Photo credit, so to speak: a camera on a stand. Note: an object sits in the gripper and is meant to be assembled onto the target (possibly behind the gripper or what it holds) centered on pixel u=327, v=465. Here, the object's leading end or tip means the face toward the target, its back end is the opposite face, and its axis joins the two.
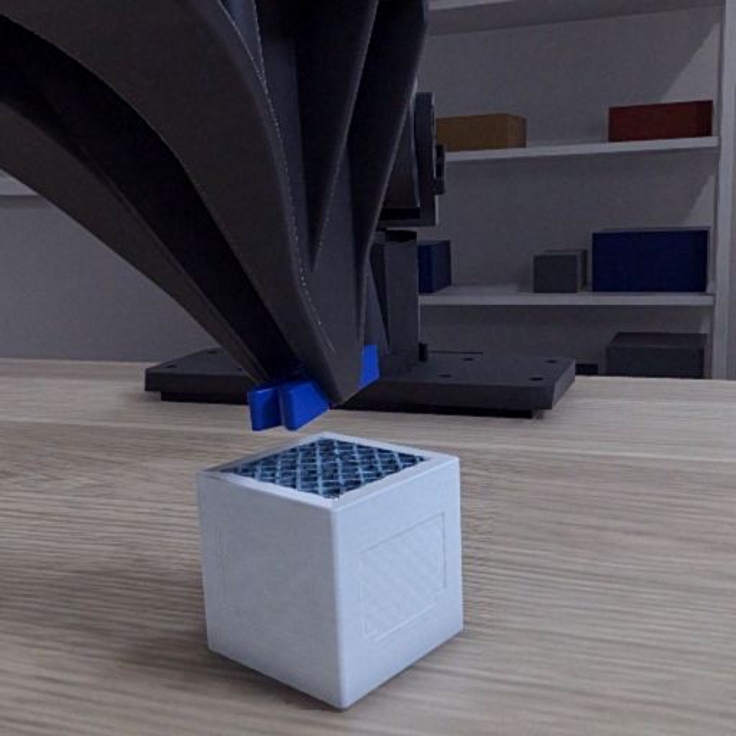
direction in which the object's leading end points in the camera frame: [0.10, 0.98, 0.19]
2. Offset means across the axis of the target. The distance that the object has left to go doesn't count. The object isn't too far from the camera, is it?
Yes, it is.
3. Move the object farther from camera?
No
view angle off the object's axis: 77 degrees
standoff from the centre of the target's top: 11.6 mm
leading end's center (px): [321, 403]
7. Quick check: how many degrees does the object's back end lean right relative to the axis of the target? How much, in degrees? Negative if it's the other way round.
-3
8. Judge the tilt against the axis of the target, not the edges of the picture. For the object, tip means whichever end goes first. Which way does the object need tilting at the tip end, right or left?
Left
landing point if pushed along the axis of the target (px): [324, 456]
